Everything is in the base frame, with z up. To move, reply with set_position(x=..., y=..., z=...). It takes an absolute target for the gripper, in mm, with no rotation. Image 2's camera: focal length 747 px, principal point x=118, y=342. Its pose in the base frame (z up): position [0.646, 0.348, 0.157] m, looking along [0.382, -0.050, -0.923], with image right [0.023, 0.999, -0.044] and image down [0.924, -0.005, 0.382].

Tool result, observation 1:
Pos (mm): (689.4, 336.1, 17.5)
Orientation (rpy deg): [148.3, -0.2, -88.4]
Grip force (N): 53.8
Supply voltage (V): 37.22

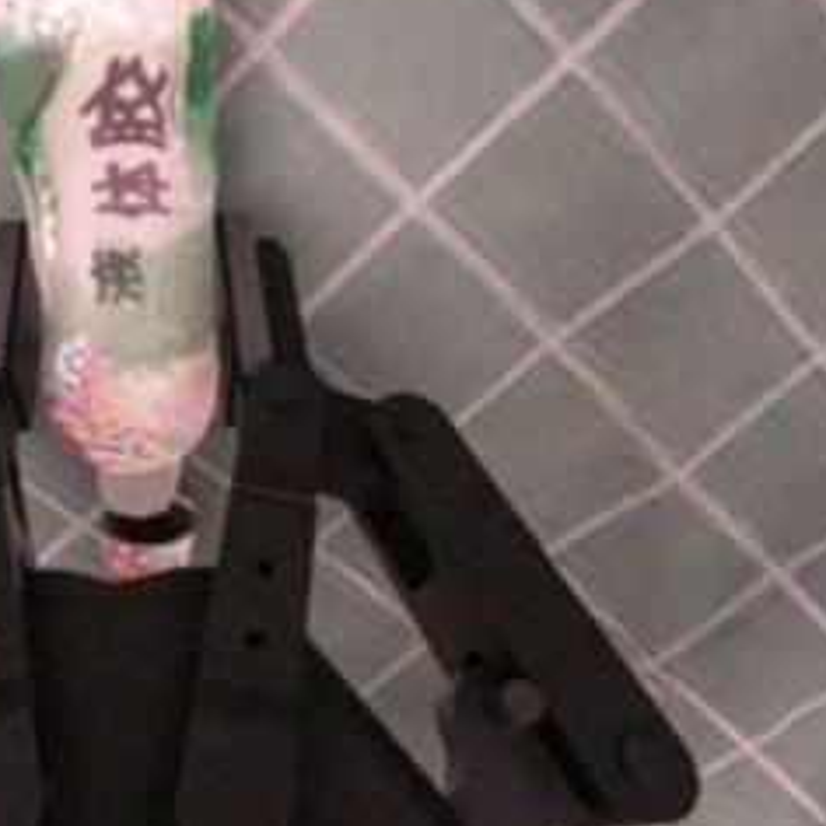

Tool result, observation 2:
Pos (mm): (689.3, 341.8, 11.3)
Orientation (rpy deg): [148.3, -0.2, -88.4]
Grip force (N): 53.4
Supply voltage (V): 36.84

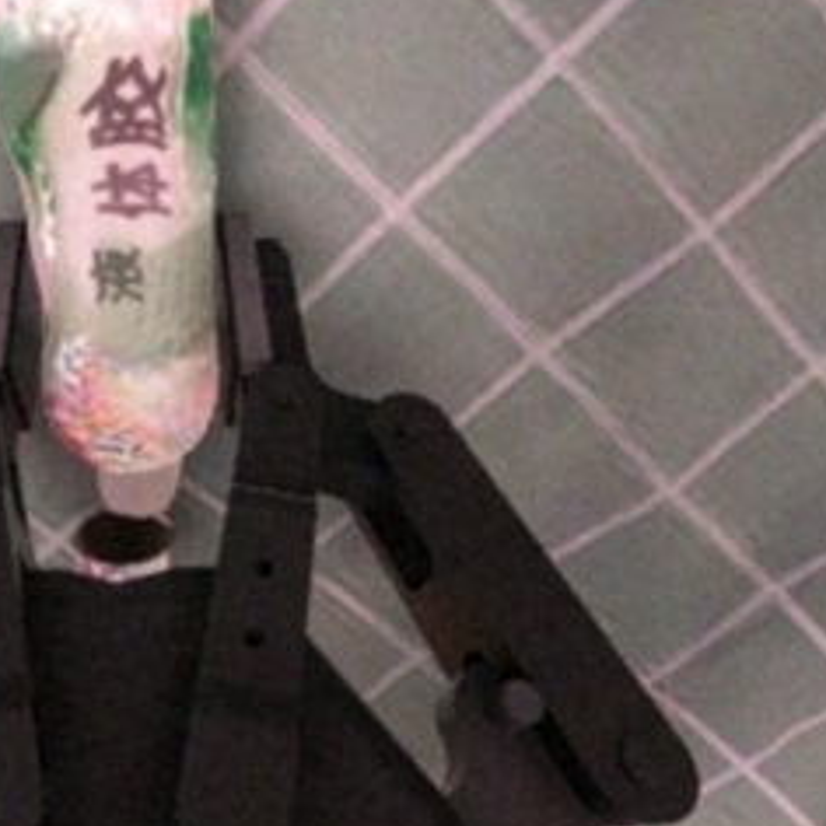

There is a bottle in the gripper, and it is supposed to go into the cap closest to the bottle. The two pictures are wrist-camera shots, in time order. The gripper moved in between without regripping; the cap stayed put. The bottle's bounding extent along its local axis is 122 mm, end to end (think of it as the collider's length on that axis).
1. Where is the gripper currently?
(689.3, 341.8, 11.3)
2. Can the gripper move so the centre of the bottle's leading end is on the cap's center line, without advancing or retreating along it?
set_position(x=689.3, y=337.7, z=14.4)
